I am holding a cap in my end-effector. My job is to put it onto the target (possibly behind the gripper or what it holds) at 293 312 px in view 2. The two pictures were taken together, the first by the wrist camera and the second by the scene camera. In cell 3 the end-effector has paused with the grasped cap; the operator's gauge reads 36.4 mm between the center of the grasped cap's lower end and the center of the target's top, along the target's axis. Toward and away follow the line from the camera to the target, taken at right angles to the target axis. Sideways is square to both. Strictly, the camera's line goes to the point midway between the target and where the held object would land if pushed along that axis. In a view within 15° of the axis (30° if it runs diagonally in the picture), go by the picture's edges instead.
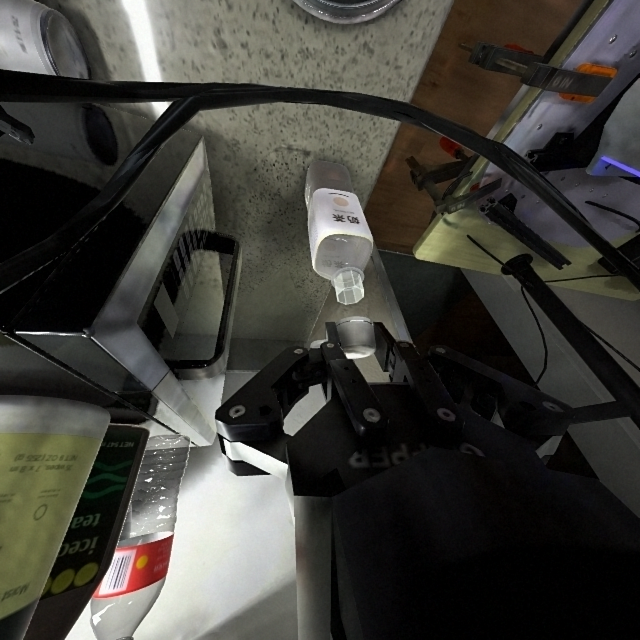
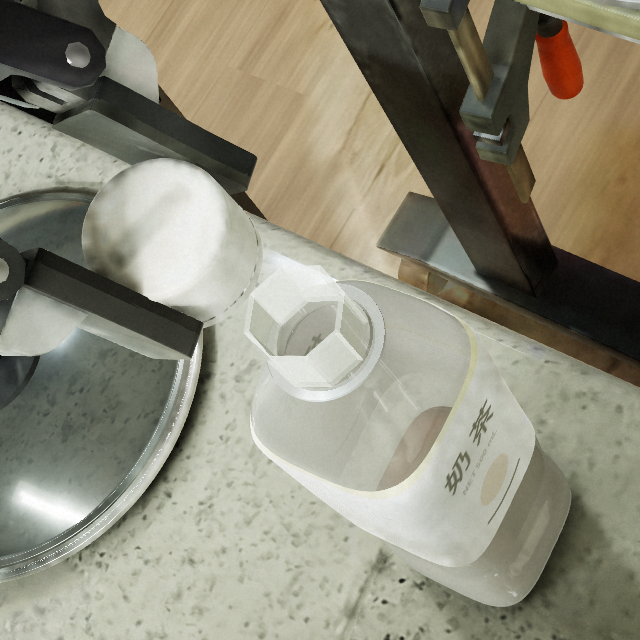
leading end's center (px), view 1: (353, 325)
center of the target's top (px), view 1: (350, 295)
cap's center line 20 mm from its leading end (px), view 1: (355, 349)
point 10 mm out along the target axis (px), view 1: (352, 304)
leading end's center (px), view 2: (192, 262)
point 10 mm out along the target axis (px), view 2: (278, 295)
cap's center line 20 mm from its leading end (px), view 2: (159, 230)
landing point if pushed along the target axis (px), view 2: (257, 326)
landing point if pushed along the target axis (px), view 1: (345, 290)
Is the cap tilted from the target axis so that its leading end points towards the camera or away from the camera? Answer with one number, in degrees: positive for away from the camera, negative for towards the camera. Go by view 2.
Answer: 9
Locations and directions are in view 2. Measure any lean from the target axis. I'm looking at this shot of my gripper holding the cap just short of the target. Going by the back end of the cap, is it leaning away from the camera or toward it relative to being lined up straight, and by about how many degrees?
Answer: Toward the camera, 9°
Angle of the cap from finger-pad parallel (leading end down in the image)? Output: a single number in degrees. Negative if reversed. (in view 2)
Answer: -1
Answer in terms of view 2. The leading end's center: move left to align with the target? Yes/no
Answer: no
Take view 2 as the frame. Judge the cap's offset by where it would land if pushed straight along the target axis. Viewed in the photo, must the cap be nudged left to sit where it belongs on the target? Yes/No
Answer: No
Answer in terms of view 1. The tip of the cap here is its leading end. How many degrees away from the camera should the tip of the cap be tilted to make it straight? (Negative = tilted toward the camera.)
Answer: 6°
